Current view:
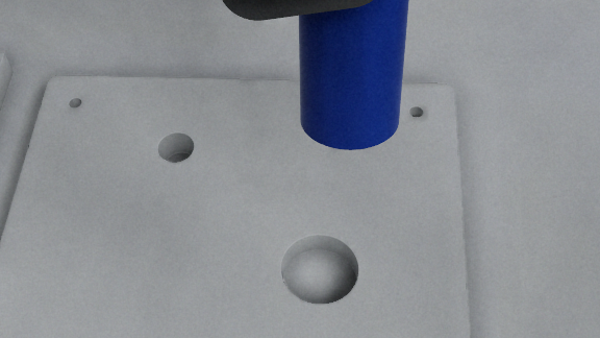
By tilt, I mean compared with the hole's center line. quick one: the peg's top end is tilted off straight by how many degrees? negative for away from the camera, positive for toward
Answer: -15°

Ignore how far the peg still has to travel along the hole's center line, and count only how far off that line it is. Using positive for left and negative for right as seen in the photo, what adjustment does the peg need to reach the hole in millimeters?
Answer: +4.9 mm

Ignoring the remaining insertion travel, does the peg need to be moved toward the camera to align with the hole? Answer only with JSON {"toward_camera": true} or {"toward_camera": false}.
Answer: {"toward_camera": false}

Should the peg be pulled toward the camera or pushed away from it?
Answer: pushed
